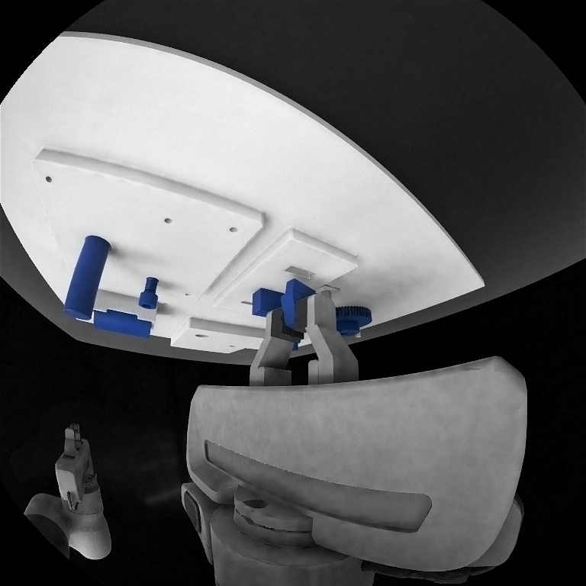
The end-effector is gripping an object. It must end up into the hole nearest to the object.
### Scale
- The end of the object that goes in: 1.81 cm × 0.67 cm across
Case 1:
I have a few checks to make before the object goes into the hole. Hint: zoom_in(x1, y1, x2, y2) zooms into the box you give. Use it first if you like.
zoom_in(230, 250, 330, 350)
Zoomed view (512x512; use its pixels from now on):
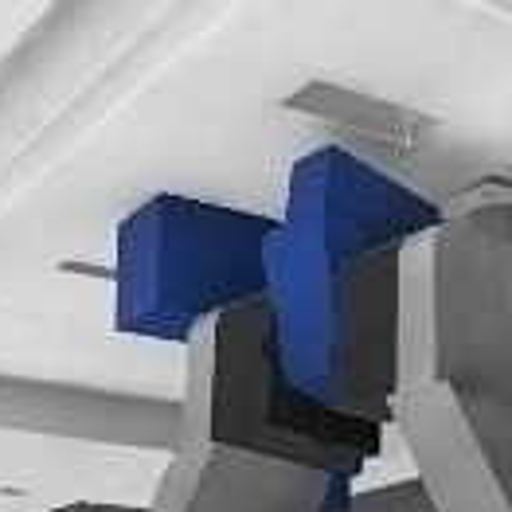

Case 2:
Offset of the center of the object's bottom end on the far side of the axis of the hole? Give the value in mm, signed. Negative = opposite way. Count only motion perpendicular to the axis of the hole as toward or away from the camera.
3.6

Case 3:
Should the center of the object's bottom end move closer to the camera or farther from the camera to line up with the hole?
closer

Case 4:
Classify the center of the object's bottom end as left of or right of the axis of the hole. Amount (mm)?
left, 0.1 mm

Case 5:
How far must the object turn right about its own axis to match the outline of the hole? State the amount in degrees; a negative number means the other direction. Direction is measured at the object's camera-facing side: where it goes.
-7

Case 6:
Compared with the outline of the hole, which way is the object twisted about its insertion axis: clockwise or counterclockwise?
It's twisted clockwise.

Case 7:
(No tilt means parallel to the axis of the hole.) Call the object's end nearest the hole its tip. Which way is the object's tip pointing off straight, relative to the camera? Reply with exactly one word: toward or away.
away

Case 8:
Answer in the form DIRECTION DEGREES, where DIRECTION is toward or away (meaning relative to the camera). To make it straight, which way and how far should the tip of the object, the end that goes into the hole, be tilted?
toward 8

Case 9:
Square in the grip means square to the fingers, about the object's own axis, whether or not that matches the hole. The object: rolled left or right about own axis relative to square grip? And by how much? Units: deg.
left, 2°

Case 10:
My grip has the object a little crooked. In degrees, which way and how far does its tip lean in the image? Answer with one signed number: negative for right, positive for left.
-7°

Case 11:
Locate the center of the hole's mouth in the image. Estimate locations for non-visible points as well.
[365, 114]

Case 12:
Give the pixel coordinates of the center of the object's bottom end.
[367, 186]

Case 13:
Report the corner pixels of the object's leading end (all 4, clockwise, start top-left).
[291, 162], [331, 143], [440, 209], [400, 226]

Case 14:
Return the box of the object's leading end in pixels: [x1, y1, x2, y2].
[291, 143, 440, 226]

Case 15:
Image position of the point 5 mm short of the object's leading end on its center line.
[364, 223]

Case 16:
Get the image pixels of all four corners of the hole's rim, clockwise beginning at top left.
[278, 106], [316, 79], [449, 123], [409, 146]

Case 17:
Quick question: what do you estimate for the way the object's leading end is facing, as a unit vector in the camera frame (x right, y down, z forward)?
[0.10, -0.86, 0.49]

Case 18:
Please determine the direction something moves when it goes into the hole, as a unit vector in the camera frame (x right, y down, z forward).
[-0.03, -0.92, 0.38]

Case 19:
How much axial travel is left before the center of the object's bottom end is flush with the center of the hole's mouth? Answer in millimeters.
7.6 mm

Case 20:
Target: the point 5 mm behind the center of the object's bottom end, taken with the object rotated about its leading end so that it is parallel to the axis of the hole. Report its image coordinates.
[369, 226]

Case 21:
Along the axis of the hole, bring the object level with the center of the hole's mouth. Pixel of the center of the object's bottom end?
[364, 128]
